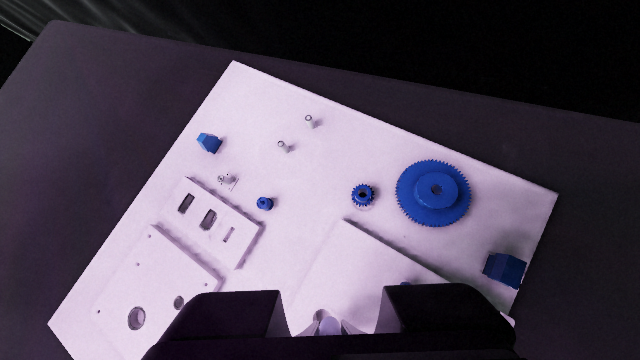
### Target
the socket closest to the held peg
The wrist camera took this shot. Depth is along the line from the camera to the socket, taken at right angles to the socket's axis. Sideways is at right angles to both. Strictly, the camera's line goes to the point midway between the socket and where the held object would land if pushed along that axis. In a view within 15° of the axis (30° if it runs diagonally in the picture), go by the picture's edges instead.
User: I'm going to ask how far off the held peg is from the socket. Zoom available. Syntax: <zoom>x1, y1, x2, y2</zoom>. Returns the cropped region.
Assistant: <zoom>270, 260, 370, 360</zoom>
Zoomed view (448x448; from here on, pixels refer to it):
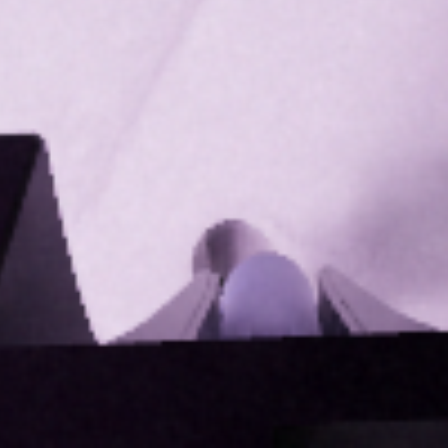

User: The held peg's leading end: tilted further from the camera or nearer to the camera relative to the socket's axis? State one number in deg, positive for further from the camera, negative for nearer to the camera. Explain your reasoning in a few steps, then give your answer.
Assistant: If it were straight, the held peg would be seen about 23° from end-on
It's seen about 13° from end-on
Its rear end leans 23 - 13 = 10° nearer to the camera, so its leading end points further from the camera
Answer: 10

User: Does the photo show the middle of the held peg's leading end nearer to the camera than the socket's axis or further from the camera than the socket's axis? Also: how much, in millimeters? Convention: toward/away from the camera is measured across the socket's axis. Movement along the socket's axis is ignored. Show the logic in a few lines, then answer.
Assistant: Leading end at [268, 307], socket at [235, 270]
Gap along the axis ≈ 24.2 mm
Pushed straight in, it lands at [285, 251]
Its miss has a component of 41.3 px nearer to the camera
Scale that way ≈ 5.74 px/mm
Offset = 41.3 / 5.74 = 7.2 mm
Answer: 7.2 mm nearer

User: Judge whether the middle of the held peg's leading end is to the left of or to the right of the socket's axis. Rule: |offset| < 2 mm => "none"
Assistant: right

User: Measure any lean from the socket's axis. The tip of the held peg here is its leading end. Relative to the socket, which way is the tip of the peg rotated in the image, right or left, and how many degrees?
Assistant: Left, 5 degrees

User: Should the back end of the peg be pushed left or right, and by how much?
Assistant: Left, 5°

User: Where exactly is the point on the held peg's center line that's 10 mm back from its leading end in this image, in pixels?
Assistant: [269, 324]

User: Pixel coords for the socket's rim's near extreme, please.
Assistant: [253, 224]

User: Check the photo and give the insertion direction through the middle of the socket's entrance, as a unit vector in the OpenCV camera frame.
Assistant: [0.18, 0.24, 0.95]

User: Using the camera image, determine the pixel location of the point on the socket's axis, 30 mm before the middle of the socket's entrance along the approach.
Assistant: [203, 345]

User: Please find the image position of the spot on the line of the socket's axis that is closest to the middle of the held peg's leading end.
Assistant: [210, 328]

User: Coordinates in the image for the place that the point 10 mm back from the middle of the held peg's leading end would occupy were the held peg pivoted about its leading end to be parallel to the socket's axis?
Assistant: [259, 335]
